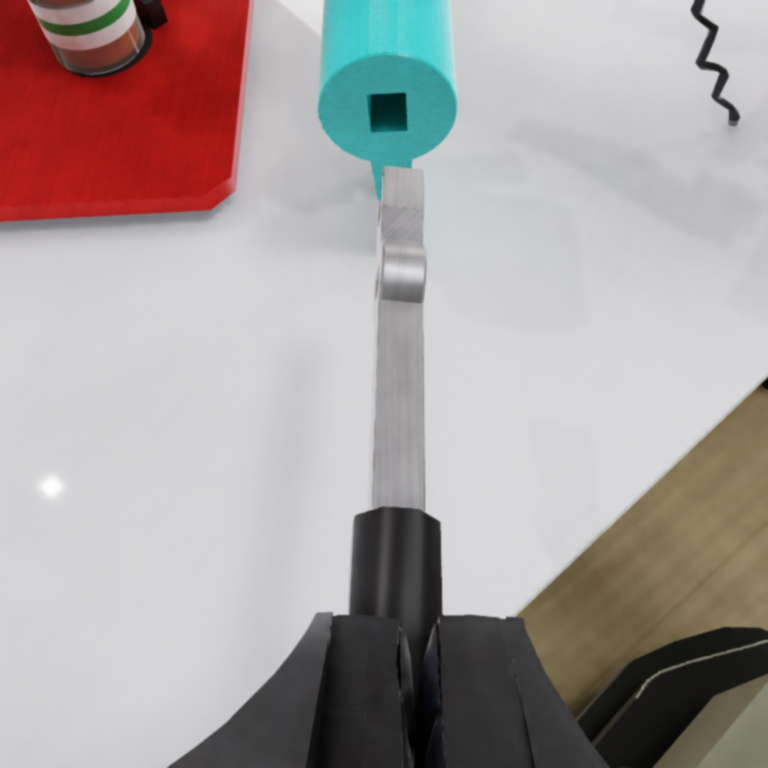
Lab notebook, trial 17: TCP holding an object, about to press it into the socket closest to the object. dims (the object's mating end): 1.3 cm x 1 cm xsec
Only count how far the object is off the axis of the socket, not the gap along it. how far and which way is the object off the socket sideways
3 mm right

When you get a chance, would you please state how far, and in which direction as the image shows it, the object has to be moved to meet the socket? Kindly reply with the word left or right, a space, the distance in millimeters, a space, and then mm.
left 3 mm

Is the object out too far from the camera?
No

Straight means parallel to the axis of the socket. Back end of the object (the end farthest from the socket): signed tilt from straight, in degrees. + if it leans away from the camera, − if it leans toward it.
-6°

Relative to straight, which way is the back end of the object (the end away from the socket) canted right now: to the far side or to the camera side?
Camera side

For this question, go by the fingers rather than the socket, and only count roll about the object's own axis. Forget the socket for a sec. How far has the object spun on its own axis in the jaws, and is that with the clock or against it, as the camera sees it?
7 degrees with the clock

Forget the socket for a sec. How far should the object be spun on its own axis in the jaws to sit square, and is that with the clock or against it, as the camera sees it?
7 degrees against the clock

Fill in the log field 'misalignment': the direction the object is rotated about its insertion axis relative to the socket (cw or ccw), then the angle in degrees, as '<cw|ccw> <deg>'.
cw 10

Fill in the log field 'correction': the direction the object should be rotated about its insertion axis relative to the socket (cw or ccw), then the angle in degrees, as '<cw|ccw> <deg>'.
ccw 10
